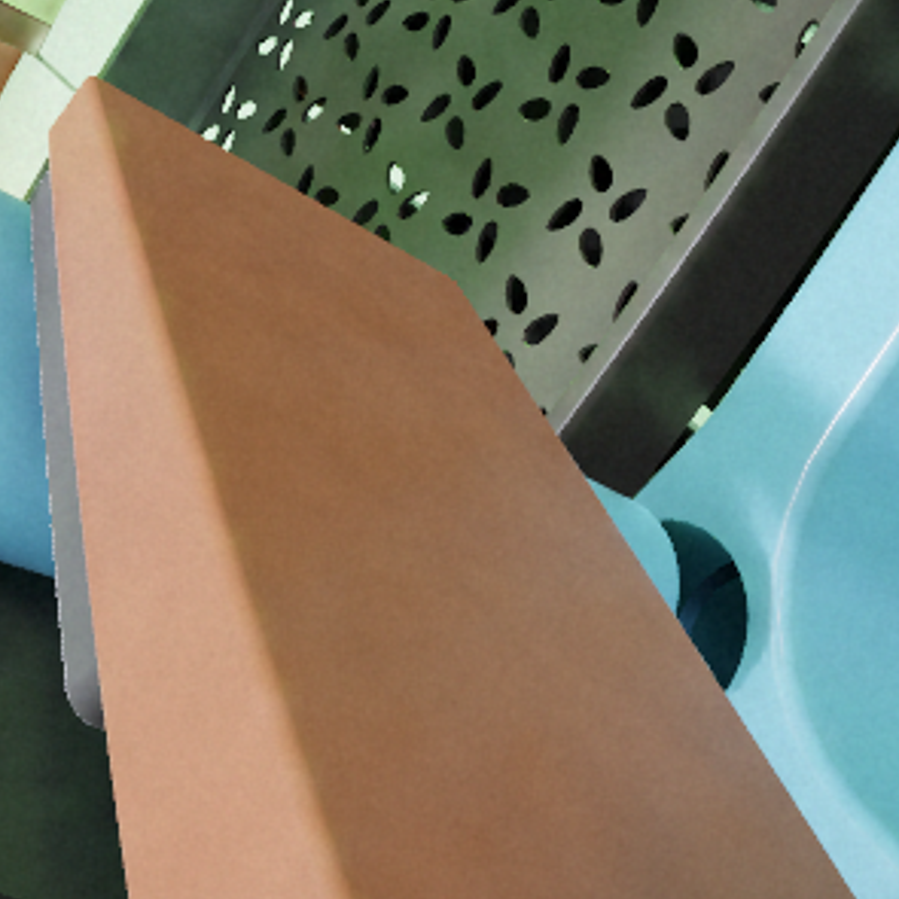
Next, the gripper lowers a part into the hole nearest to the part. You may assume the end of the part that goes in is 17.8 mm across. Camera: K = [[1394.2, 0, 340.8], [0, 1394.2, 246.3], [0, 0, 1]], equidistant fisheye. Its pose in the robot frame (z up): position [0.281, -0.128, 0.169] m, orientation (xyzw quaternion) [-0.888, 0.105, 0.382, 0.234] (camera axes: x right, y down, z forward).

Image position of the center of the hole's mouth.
[650, 628]

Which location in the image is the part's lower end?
[594, 607]

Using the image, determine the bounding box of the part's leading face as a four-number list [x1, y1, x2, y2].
[510, 499, 687, 717]

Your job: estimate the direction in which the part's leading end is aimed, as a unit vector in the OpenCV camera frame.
[0.75, 0.39, 0.54]

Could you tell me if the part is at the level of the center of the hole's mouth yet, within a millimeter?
no

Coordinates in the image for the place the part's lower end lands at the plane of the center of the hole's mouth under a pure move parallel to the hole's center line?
[693, 631]

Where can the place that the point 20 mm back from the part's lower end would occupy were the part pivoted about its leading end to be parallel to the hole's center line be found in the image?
[416, 561]

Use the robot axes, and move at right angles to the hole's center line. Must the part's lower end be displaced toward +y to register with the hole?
yes

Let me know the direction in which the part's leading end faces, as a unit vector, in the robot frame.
[0.03, -0.08, -1.00]

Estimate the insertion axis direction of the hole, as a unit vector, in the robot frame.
[0.00, 0.00, -1.00]

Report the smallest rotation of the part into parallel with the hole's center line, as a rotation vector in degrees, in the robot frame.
[5, 2, 0]

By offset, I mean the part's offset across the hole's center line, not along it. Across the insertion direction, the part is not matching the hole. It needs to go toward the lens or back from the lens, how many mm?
Back from the lens, 4.5 mm.

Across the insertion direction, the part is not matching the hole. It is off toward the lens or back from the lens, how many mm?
Toward the lens, 4.5 mm.

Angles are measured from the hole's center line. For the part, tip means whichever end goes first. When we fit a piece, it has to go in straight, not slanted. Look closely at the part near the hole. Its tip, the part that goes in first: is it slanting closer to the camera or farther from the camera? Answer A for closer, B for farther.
A
